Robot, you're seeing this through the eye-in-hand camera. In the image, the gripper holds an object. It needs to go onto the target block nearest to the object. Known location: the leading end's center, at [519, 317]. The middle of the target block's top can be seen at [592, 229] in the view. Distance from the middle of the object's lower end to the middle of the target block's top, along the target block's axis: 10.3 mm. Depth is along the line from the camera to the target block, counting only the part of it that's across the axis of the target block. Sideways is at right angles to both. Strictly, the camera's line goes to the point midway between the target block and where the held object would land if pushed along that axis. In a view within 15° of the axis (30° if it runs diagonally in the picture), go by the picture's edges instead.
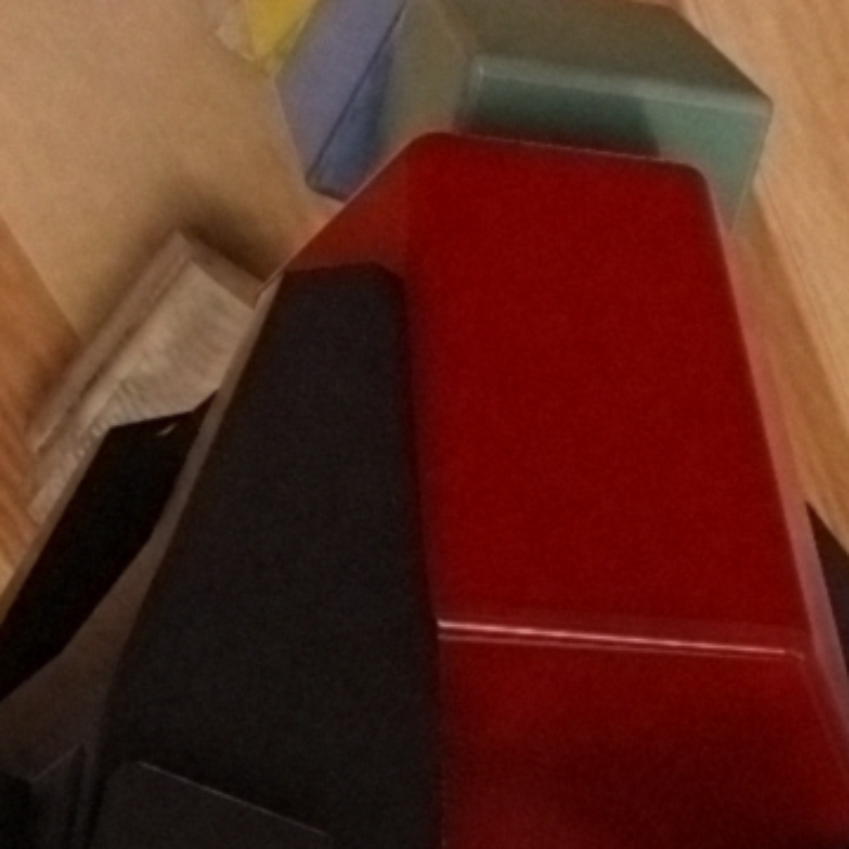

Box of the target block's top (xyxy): [396, 56, 784, 382]
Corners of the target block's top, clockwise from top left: [470, 56], [784, 103], [700, 382], [396, 358]
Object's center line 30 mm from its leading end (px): [529, 666]
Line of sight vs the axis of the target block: 31.7°
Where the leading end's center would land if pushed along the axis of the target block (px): [494, 257]
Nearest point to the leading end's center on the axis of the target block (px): [625, 287]

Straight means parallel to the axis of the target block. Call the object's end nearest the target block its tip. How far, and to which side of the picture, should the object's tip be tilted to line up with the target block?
15.7° to the left

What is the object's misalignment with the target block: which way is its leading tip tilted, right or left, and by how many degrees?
Right, 15.7 degrees

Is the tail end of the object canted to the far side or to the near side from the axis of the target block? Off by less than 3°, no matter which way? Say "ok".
Far side

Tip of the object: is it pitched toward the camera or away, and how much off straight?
Toward, 10.2°

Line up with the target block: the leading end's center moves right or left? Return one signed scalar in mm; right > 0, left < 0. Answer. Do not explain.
8.9

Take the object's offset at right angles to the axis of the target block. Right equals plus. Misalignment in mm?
-8.9 mm
